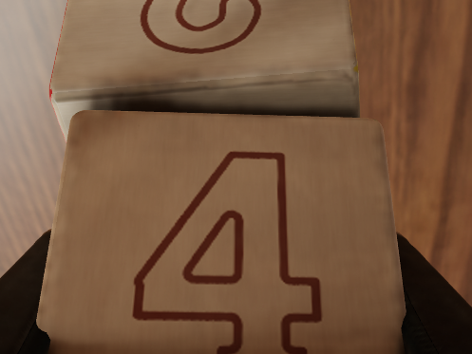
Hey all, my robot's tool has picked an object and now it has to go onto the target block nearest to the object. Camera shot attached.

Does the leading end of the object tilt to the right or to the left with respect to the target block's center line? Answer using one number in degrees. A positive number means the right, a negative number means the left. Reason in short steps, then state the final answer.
Leading end at (223,195)
10 mm back along its center line: (221,284)
If it were straight, that would be at (222,280)
The difference has a component of 0.7 px to the left
At about 10.22 px/mm, that's 0.7 / 10.22 = 0.1 mm
Its back end leans asin(0.1 / 10) = 1° that way, so its leading end points to the right
Answer: 1
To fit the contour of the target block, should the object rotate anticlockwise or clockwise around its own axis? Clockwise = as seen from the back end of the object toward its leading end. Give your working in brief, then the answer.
Across its leading end, its midline runs from (81,192) to (363,199)
Matched to the target block, that would run from (85,204) to (364,187)
So it's rolled about 9° clockwise
Answer: anticlockwise
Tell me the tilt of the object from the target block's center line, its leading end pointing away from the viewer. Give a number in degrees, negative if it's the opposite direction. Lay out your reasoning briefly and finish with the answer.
If it were straight, the object would be seen about 54° from end-on
It's seen about 58° from end-on
Its back end leans 58 - 54 = 4° away from the viewer, so its leading end points toward the viewer
Answer: -4
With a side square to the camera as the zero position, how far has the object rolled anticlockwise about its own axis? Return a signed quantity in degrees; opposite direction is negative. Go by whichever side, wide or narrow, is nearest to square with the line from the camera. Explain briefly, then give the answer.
Across its leading end, its midline runs from (81,192) to (363,199)
Square to the camera, that would run from (82,194) to (363,197)
So it's rolled about 1° clockwise
Answer: -1
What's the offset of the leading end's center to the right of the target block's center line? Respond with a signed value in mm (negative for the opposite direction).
0.4
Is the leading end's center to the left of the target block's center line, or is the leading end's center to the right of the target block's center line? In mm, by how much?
right, 0.4 mm
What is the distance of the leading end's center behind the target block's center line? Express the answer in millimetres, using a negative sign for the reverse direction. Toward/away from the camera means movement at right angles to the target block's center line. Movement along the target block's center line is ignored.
1.5
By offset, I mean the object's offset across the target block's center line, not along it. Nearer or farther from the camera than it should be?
farther
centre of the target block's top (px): (220,176)
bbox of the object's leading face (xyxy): [69, 105, 385, 266]
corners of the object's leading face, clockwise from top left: (69,105), (385,114), (345,266), (91,262)
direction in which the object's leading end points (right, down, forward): [-0.02, -0.71, 0.70]
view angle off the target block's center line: 53°
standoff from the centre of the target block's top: 1.4 mm
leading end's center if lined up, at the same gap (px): (220,187)
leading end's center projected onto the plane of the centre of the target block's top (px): (224,185)
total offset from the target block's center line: 1.6 mm
